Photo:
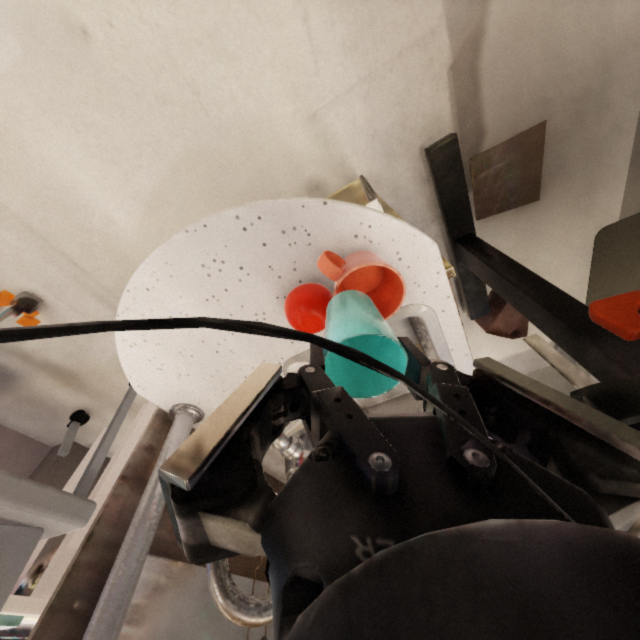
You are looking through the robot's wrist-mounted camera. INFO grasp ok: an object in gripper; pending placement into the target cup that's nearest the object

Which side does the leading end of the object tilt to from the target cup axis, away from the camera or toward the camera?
Away

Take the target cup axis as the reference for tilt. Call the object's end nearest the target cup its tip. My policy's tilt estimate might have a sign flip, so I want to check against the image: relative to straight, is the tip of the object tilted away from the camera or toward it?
The tip is tilted away from the camera.

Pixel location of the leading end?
[350, 310]

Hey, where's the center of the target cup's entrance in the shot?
[369, 297]

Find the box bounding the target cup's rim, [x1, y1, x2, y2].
[335, 265, 403, 324]

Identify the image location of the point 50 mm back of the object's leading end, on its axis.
[360, 351]

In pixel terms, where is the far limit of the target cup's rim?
[375, 322]

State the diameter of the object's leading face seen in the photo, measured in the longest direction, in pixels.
48 px

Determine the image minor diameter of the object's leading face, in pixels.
41 px

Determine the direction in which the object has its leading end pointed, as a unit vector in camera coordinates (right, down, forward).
[-0.02, -0.53, 0.85]

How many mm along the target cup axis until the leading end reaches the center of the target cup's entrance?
11.1 mm

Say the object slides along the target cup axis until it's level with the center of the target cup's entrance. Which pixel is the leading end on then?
[348, 303]

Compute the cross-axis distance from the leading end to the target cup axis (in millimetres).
17.3 mm
